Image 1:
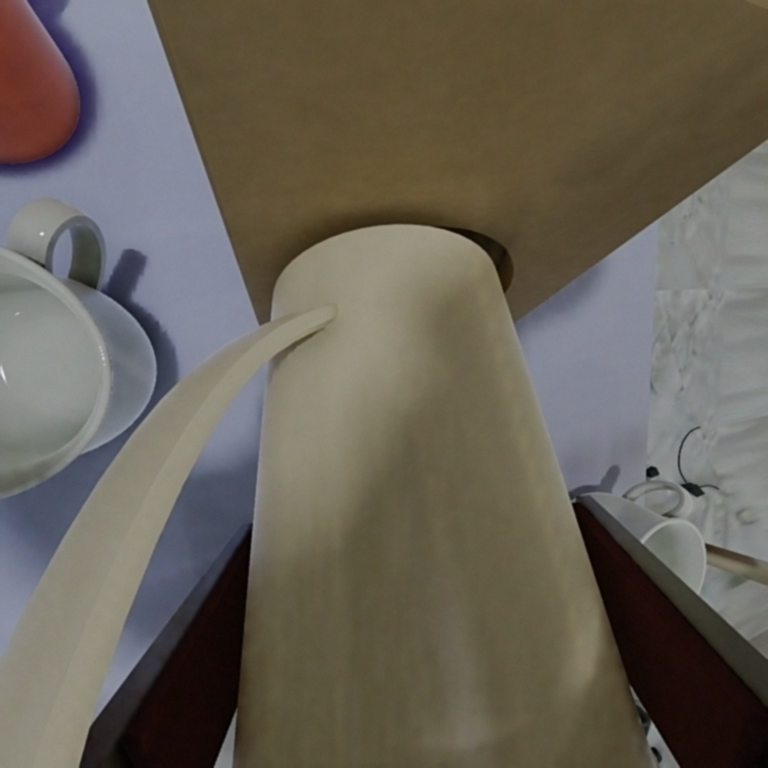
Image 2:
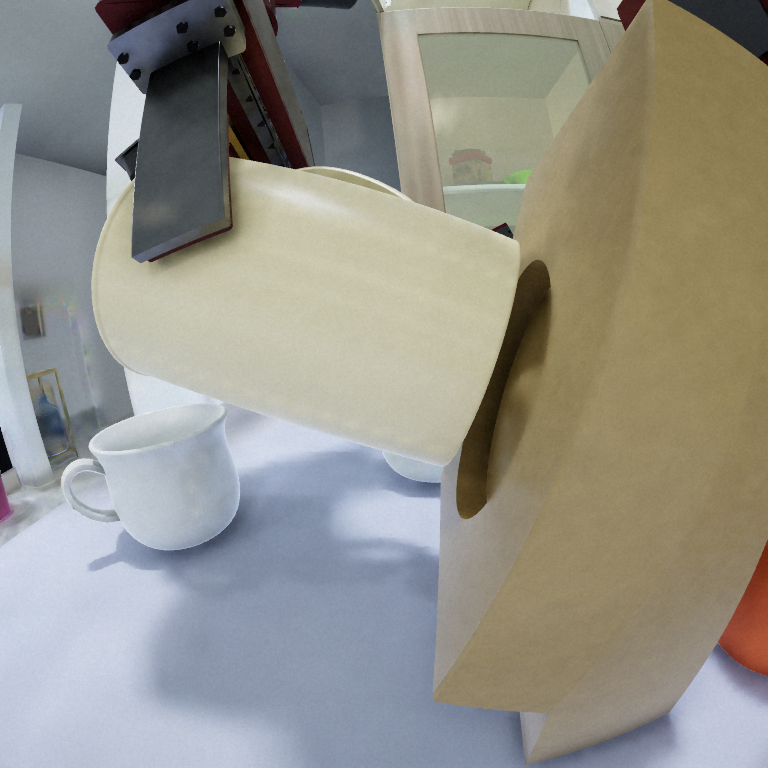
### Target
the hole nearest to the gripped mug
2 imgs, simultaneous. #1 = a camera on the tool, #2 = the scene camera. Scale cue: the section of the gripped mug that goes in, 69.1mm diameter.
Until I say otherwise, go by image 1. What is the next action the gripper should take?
Swing the gripped mug's back end 2 degrees away from the camera, pivoting on its leading end. Move the gripped mug 0.74 cm right and 0.96 cm away from the camera. Then guide it straight in.

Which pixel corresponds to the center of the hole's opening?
(407, 301)

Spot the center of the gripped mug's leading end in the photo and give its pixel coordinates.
(385, 306)

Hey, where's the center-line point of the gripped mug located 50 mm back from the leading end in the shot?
(403, 467)

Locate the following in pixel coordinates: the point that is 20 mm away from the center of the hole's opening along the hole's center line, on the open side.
(415, 354)

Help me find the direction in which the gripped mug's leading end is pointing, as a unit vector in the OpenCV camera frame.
[-0.10, -0.95, 0.29]

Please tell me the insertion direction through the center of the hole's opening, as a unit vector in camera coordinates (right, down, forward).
[-0.11, -0.96, 0.25]

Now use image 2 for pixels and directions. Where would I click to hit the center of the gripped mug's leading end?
(479, 353)

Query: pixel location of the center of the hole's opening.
(497, 387)

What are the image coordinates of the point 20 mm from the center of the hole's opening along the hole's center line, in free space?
(425, 366)

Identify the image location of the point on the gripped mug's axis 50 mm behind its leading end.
(319, 302)

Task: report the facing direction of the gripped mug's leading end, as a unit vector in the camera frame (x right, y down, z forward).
[0.94, 0.32, -0.10]

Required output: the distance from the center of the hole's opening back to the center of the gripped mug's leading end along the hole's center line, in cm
0.59 cm

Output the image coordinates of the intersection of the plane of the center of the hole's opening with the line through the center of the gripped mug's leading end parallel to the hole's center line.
(498, 359)

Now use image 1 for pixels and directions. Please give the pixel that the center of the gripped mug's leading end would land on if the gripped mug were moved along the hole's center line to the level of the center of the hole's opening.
(383, 290)
